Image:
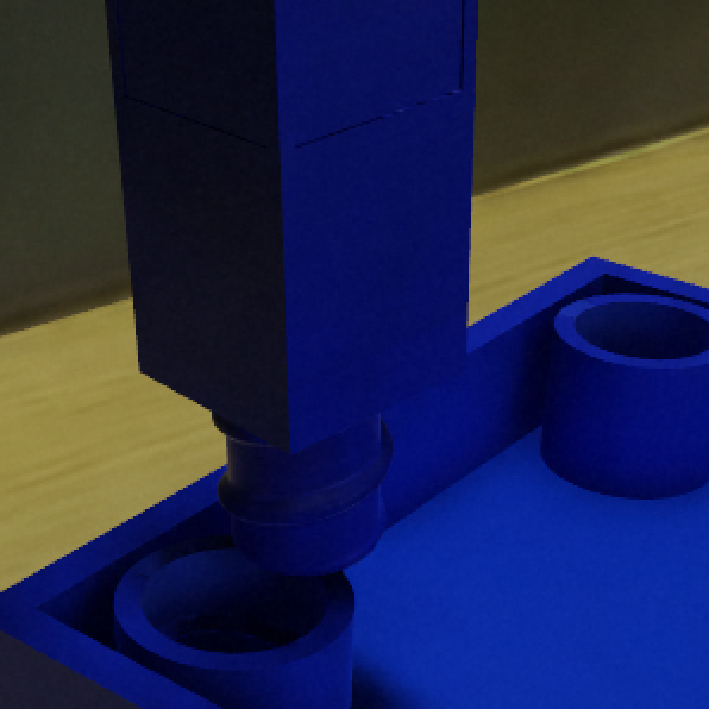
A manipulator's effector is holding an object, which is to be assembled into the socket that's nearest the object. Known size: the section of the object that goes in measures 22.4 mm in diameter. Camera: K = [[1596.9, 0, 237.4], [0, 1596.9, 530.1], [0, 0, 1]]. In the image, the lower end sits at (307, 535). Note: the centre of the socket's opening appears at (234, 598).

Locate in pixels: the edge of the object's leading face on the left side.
(231, 538)
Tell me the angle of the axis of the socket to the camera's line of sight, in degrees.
56
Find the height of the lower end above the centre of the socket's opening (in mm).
3
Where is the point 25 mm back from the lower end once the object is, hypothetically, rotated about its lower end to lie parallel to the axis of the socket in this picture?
(311, 368)
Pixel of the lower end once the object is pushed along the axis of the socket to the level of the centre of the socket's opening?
(306, 554)
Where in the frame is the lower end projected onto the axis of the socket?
(234, 579)
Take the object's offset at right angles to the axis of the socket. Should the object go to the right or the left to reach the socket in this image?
The left
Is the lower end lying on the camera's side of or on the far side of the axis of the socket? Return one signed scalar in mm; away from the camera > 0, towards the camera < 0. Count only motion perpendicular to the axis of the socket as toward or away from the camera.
+11
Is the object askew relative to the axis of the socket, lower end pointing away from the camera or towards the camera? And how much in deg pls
2° away
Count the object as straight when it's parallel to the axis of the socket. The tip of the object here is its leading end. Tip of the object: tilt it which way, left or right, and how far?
3° to the left
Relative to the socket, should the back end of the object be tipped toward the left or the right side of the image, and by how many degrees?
Toward the right side, 3 degrees
